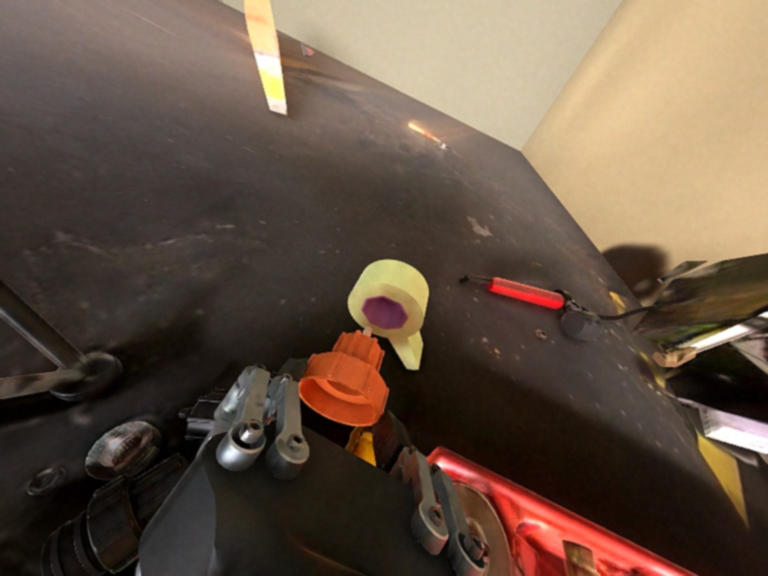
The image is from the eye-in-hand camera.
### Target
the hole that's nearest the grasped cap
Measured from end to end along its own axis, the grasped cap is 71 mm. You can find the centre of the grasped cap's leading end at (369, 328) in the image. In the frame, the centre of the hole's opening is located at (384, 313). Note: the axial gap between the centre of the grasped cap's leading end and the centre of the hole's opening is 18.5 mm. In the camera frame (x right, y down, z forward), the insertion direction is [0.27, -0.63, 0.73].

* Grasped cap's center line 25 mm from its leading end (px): (359, 349)
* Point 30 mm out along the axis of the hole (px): (374, 338)
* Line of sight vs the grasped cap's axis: 50°
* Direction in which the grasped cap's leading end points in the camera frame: [0.26, -0.57, 0.78]
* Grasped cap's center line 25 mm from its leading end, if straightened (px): (359, 351)
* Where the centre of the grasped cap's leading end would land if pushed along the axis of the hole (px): (375, 314)
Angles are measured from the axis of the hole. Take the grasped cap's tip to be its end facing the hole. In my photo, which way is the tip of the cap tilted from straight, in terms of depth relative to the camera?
Away from the camera
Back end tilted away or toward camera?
toward
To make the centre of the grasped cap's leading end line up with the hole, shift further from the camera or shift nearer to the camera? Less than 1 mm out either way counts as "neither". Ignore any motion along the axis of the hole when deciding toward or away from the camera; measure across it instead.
Nearer
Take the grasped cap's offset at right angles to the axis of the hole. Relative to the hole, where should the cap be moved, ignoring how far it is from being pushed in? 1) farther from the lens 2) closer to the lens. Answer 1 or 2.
2
